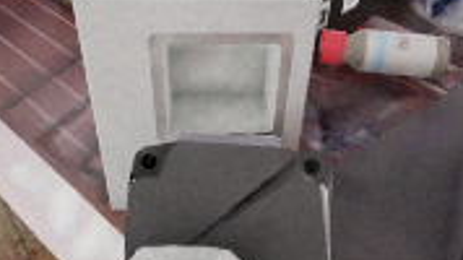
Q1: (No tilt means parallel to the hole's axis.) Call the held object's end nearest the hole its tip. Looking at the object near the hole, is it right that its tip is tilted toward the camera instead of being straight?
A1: Yes
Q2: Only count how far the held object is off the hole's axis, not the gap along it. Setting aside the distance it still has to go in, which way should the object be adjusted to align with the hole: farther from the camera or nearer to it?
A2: Nearer
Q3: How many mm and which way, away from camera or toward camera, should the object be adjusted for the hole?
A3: 36.2 mm toward the camera.
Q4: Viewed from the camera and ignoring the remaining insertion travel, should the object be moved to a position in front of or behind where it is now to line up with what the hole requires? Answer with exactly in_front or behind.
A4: in_front
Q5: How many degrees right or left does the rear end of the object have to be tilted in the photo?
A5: 4° right.
